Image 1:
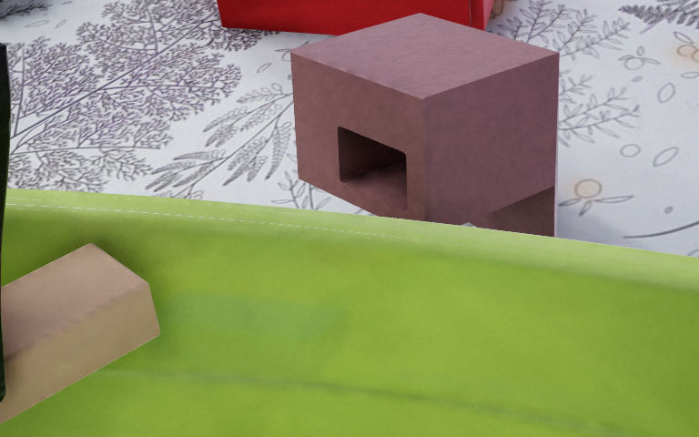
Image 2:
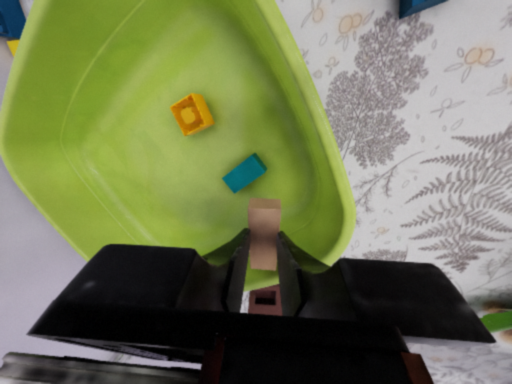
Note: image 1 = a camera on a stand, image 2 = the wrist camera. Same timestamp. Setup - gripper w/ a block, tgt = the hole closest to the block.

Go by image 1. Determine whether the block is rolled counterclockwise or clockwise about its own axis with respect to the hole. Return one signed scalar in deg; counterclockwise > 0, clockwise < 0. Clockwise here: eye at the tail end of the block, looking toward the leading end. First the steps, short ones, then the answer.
Across its leading end, its midline runs from [119, 260] to [133, 312]
Matched to the hole, that would run from [119, 259] to [134, 313]
So it's rolled about 2° clockwise
So: -2
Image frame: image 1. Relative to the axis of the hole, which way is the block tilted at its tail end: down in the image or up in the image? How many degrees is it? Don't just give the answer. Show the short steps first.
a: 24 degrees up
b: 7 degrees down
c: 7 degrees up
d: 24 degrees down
Leading end at [126, 286]
20 mm back along its center line: [48, 328]
If it were straight, that would be at [46, 317]
The difference has a component of 10.8 px down in the image
At about 4.6 px/mm, that's 10.8 / 4.6 = 2.3 mm
Its tail end leans asin(2.3 / 20) = 7° that way, so its leading end points up in the image
So: b
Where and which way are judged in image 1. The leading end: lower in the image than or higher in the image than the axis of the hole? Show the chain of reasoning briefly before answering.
Leading end at [126, 286], hole at [371, 168]
Gap along the axis ≈ 75.4 mm
Pushed straight in, it lands at [380, 190]
Its miss has a component of 23.5 px down in the image
Scale that way ≈ 3.85 px/mm
Offset = 23.5 / 3.85 = 6.1 mm
So: Lower
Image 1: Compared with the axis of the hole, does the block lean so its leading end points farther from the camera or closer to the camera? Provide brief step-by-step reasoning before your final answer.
If it were straight, the block would be seen about 66° from end-on
It's seen about 71° from end-on
Its tail end leans 71 - 66 = 5° farther from the camera, so its leading end points closer to the camera
So: Closer
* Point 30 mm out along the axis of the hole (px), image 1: [278, 202]
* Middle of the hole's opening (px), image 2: [265, 297]
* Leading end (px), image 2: [263, 263]
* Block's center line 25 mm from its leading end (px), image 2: [263, 246]
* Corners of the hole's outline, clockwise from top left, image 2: [254, 289], [275, 290], [276, 305], [254, 303]
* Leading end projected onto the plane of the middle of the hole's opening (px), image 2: [262, 292]
